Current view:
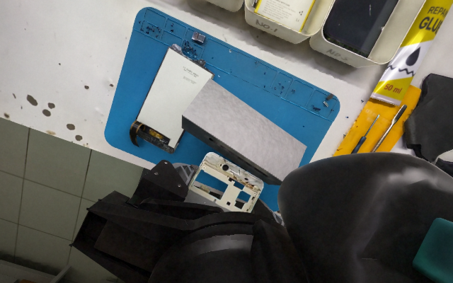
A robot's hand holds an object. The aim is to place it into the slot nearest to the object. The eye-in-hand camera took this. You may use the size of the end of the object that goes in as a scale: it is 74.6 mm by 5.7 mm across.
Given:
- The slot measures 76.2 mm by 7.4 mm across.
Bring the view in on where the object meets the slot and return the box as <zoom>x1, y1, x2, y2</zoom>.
<zoom>190, 90, 320, 220</zoom>
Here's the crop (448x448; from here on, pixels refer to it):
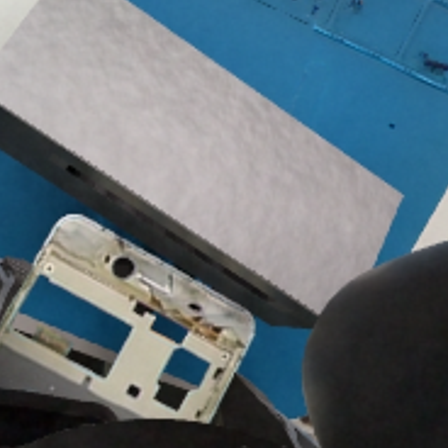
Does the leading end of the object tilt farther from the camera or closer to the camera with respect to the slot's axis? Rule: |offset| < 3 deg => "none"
Closer
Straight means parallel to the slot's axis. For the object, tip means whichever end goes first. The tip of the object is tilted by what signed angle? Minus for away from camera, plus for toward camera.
+9°
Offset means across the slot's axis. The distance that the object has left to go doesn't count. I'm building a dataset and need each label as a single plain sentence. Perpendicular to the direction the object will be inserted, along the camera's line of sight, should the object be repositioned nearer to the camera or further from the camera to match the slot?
It should be repositioned nearer to the camera.
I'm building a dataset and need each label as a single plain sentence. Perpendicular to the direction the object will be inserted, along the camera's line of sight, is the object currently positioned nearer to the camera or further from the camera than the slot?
It is positioned further from the camera.
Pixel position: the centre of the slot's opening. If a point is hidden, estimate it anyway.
(172, 236)
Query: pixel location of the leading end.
(165, 262)
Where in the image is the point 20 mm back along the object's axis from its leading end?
(135, 317)
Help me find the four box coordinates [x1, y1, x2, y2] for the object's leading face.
[74, 210, 255, 314]
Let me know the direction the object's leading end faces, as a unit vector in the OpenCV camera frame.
[0.49, -0.86, 0.16]
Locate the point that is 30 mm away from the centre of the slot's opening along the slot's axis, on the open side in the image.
(123, 323)
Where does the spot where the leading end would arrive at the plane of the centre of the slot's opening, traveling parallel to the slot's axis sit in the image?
(172, 250)
